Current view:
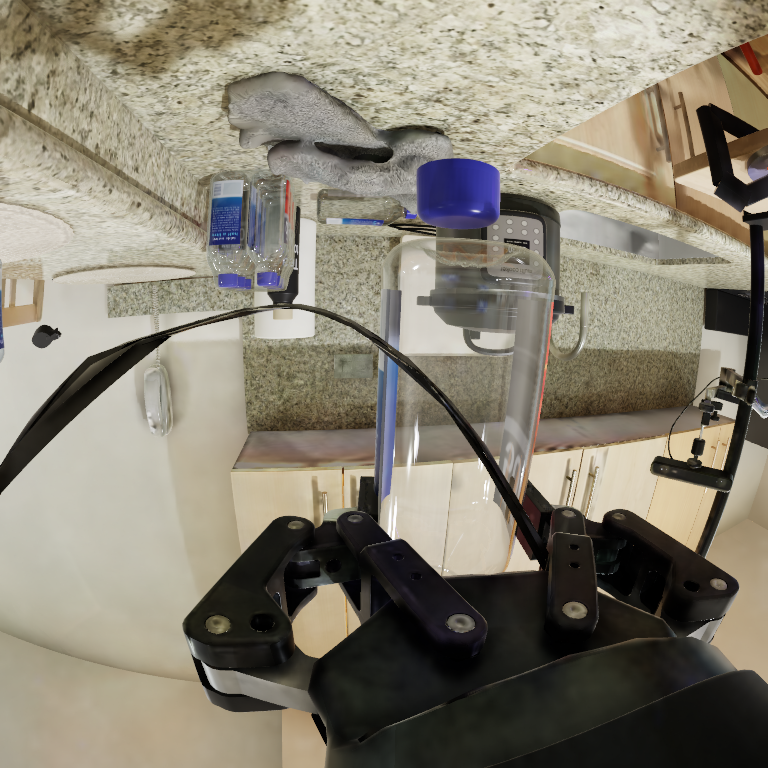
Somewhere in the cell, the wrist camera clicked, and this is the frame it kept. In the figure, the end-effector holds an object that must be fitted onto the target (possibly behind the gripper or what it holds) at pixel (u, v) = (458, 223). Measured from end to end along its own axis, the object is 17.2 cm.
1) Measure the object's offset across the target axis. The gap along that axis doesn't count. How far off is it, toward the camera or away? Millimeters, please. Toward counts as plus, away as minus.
-4.5 mm
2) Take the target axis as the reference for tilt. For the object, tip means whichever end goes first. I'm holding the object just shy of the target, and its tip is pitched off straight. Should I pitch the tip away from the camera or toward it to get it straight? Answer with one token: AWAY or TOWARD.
AWAY
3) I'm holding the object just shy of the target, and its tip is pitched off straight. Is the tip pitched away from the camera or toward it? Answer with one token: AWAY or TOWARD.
TOWARD
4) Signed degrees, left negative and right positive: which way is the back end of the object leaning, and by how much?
-2°
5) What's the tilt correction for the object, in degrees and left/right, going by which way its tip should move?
2° left
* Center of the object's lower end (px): (467,247)
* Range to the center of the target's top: 14.5 cm
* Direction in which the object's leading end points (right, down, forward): [0.04, -0.97, -0.24]
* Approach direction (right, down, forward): [0.02, -0.98, -0.20]
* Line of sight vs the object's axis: 83°
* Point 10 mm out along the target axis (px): (458,249)
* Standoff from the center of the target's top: 8.3 mm
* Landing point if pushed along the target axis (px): (467,226)
